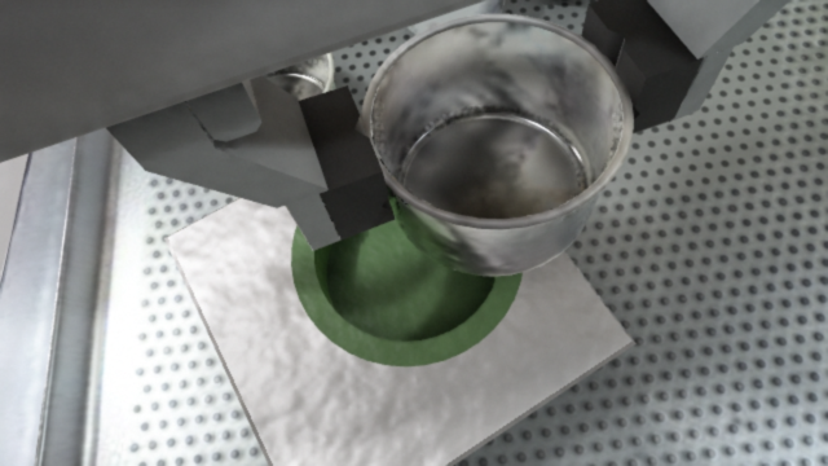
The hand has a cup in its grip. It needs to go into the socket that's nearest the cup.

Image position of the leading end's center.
[489, 188]

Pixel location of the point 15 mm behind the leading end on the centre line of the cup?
[492, 141]

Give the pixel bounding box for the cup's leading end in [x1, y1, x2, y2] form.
[391, 110, 590, 279]

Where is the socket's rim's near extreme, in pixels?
[402, 341]

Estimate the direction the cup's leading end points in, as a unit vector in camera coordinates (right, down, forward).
[0.09, 0.46, 0.88]

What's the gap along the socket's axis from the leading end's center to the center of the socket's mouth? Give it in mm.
17 mm

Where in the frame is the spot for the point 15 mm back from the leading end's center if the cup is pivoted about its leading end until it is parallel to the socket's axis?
[496, 149]

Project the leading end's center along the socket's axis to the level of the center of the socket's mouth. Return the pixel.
[483, 221]

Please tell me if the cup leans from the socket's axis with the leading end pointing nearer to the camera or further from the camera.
Nearer

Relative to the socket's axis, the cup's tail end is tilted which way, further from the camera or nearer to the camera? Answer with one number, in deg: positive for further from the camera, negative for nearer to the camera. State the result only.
5.5

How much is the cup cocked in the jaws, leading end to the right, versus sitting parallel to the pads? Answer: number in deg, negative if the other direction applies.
-0.3

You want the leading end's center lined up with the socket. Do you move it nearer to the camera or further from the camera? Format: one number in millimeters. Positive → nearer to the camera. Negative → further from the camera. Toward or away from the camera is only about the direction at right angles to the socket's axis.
7

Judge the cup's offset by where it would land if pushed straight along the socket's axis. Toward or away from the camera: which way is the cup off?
Away from the camera
